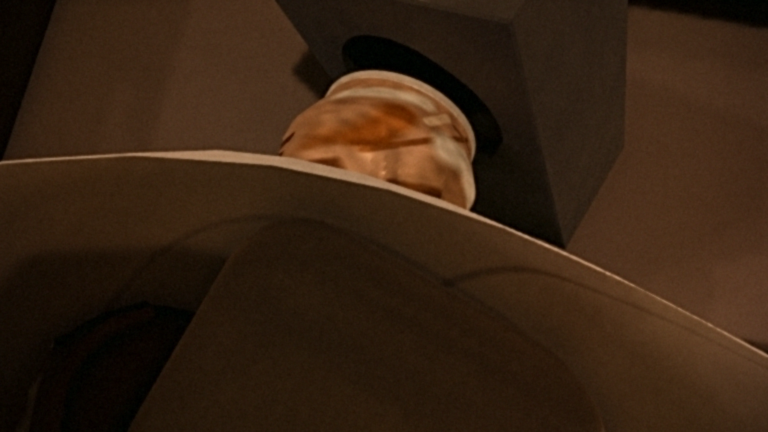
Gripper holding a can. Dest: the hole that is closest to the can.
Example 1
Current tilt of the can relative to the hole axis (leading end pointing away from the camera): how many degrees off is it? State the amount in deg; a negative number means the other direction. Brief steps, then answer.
If it were straight, the can would be seen about 72° from end-on
It's seen about 53° from end-on
Its tail end leans 72 - 53 = 19° toward the camera, so its leading end points away from the camera
Answer: 19
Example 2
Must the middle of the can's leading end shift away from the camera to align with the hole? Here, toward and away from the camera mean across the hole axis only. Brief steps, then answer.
Leading end at (398,130), hole at (419,103)
Gap along the axis ≈ 13.9 mm
Pushed straight in, it lands at (419,99)
Its miss has a component of 3.5 px toward the camera
Scale that way ≈ 1.09 px/mm
Offset = 3.5 / 1.09 = 3.2 mm
Answer: Yes
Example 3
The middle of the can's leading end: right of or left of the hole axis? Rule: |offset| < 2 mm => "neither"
neither
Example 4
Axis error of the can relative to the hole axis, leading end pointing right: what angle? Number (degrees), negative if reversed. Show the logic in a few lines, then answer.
Leading end at (398,130)
10 mm back along its center line: (388,152)
If it were straight, that would be at (382,153)
The difference has a component of 4.2 px right
At about 2.94 px/mm, that's 4.2 / 2.94 = 1.4 mm
Its tail end leans asin(1.4 / 10) = 8° that way, so its leading end points left
Answer: -8
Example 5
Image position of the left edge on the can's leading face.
(327,93)
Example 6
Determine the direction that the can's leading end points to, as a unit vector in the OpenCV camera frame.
[0.34, -0.82, 0.46]
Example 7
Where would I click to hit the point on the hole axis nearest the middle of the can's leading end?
(398,134)
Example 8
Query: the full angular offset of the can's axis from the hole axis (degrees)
20
